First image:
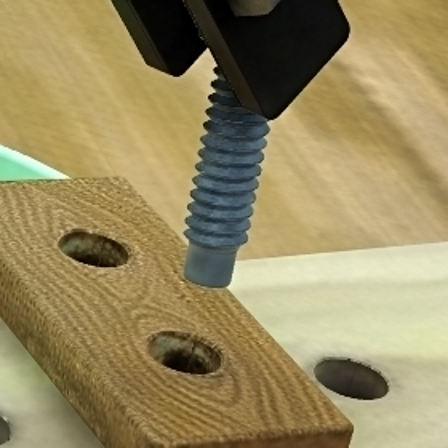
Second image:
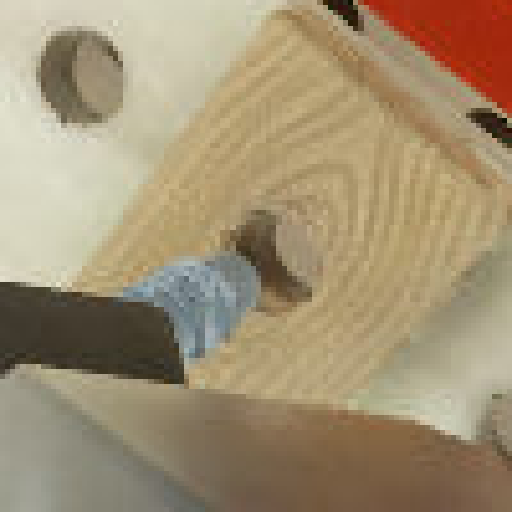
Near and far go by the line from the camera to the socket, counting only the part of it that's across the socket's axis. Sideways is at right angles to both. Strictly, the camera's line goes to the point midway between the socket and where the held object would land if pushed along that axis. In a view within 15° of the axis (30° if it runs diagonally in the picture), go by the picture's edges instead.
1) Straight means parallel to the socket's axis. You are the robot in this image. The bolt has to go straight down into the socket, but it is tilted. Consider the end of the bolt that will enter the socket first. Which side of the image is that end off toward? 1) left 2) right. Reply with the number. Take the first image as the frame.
2
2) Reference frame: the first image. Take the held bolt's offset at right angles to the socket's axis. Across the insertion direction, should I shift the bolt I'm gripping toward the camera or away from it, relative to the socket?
I should shift it away from the camera.
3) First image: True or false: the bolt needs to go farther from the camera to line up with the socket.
True
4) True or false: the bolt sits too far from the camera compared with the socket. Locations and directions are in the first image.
False
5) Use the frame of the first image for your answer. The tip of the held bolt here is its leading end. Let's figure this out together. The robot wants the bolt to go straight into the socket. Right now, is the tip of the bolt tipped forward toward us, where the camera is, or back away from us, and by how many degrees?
Forward toward us, 10 degrees.
